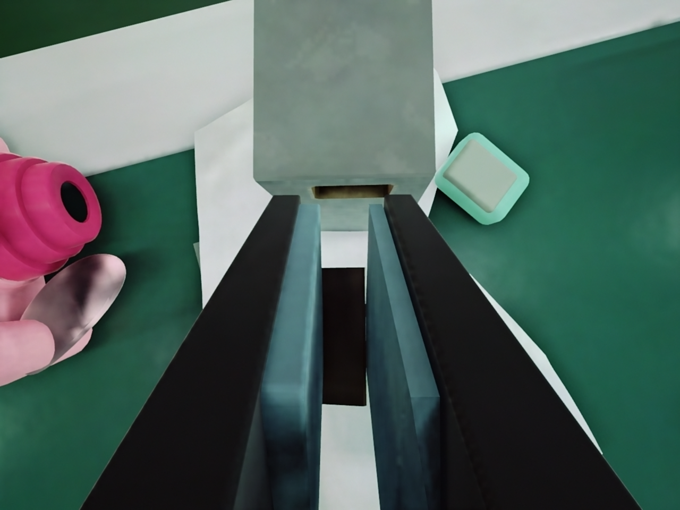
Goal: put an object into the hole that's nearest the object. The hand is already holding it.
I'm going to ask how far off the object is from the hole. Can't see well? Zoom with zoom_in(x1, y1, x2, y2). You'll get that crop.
zoom_in(170, 120, 530, 480)
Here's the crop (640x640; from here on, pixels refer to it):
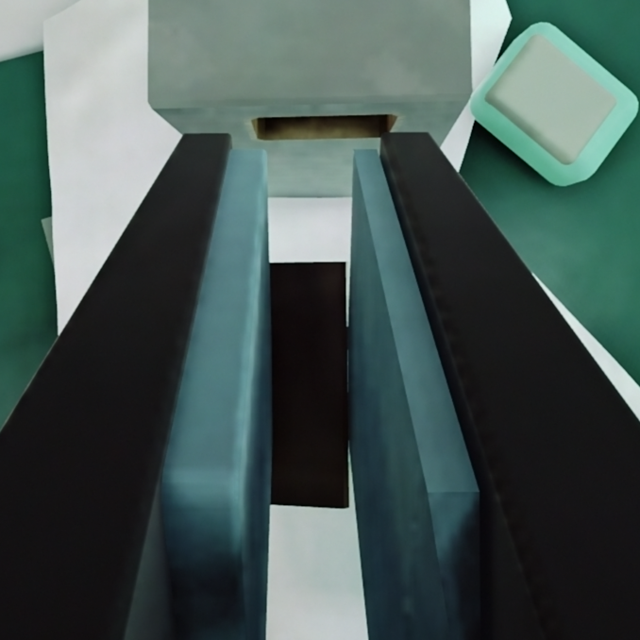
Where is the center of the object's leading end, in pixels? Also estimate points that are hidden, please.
(303, 261)
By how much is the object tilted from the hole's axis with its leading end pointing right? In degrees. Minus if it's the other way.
0
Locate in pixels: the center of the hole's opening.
(323, 128)
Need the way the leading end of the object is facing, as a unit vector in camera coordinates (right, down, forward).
[-0.01, -1.00, 0.04]
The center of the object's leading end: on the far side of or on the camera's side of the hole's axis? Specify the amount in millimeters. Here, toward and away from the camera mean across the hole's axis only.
0 mm
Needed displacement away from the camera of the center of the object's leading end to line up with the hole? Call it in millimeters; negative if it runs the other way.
0
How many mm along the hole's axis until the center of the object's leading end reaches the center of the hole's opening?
13 mm
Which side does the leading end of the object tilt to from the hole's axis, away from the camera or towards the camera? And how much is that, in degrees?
towards, 1°
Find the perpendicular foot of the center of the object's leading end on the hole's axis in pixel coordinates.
(324, 261)
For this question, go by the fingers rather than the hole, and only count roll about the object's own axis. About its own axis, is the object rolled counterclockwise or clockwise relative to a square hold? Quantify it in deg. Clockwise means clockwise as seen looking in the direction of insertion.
counterclockwise, 12°
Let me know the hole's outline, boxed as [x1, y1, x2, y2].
[243, 114, 398, 140]
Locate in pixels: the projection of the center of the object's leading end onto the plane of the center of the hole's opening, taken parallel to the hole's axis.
(302, 127)
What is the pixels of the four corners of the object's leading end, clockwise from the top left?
(253, 262), (345, 261), (351, 261), (266, 262)
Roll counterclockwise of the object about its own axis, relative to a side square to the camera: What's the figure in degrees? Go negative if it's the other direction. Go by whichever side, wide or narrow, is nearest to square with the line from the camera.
11
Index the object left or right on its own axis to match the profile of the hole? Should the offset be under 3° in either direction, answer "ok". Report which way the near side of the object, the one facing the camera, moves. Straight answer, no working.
right
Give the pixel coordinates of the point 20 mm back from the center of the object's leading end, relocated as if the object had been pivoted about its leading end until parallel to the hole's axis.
(305, 469)
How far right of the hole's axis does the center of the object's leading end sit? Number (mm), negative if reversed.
-2
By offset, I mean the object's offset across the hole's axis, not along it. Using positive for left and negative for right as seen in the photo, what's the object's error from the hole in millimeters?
+2 mm
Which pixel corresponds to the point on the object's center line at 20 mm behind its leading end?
(306, 467)
